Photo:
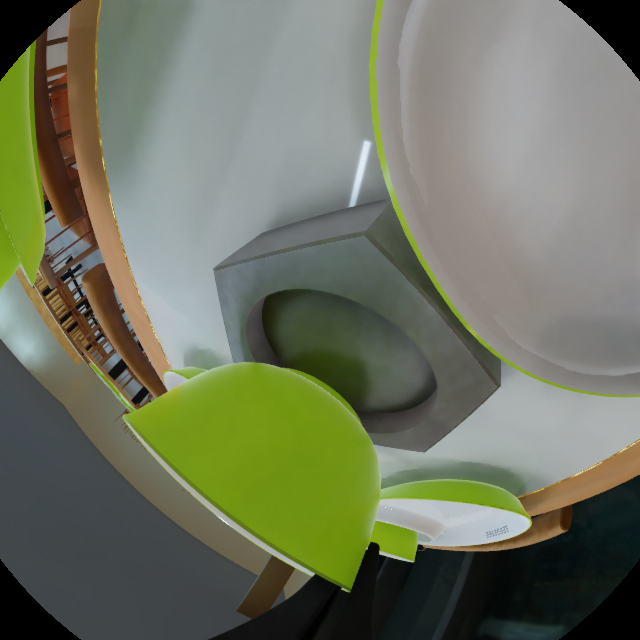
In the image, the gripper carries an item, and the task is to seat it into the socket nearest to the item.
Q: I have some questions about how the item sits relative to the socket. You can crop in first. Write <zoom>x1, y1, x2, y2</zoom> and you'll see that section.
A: <zoom>120, 200, 500, 580</zoom>
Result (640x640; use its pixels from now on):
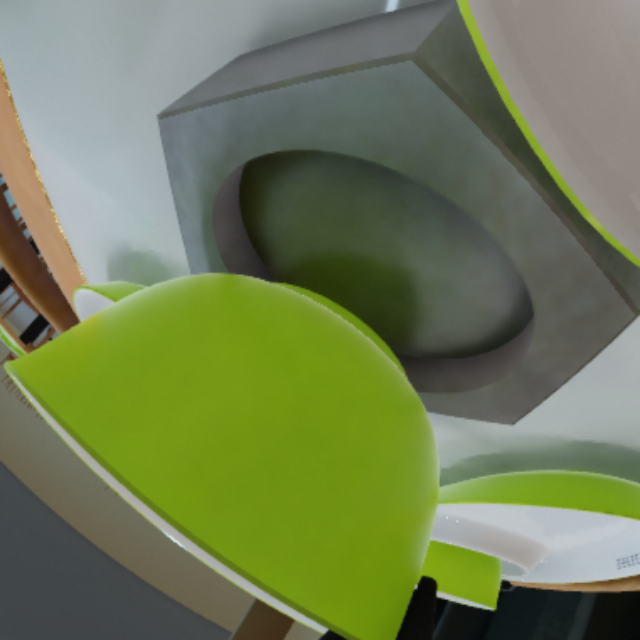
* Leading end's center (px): (317, 361)
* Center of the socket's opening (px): (357, 299)
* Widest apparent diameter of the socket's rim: 348 px
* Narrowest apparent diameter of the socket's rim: 202 px
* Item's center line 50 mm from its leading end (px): (214, 492)
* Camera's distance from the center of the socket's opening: 11.7 cm
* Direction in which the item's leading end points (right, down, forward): [0.49, -0.50, 0.71]
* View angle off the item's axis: 61.0 degrees
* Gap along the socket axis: 6.8 mm
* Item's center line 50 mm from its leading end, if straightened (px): (230, 505)
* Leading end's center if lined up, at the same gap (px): (345, 319)
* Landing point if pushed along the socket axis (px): (327, 343)

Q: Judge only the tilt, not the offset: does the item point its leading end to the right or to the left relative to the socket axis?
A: Right

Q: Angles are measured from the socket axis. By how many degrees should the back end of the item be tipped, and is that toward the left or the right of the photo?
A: 5.9°, toward the right.

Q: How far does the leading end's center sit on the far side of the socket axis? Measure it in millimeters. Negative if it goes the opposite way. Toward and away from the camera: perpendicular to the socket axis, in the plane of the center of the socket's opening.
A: +30.9

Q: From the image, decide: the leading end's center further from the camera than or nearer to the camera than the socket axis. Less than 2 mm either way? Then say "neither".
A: Further

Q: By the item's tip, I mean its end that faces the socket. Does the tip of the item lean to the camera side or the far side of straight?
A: It leans to the far side, by 5.9°.

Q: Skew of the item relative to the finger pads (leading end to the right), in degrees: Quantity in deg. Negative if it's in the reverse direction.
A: +7.9

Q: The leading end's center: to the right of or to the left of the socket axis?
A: Left

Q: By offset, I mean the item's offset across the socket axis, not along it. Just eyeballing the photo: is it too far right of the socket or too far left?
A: It's too far left.
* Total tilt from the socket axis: 8.3 degrees
